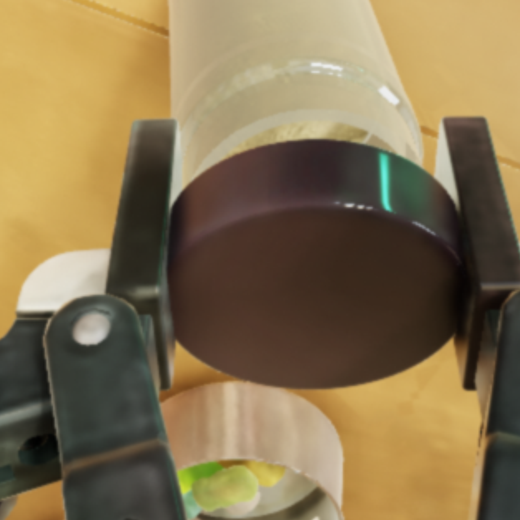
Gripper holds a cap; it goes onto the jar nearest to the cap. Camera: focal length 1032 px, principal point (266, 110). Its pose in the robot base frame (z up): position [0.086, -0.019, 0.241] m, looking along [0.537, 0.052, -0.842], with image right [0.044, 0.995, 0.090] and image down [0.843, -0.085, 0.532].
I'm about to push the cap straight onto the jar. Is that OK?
Not yet. Tilt the cap's back end 7° to the right and 10° nearer to the camera, pivoting on its leading end. Then guide it straight on.

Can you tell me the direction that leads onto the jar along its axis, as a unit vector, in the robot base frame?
[0.00, 0.00, -1.00]

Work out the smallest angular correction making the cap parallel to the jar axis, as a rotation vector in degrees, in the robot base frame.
[-6, -11, 0]
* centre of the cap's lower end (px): (312, 241)
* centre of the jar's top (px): (307, 213)
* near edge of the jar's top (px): (286, 110)
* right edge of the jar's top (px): (430, 189)
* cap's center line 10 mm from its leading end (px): (314, 296)
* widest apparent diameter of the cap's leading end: 296 px
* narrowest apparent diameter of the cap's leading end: 189 px
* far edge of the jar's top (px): (325, 304)
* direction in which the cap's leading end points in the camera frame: [0.00, -0.69, 0.72]
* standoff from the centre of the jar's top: 6.9 mm
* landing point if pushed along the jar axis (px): (306, 213)
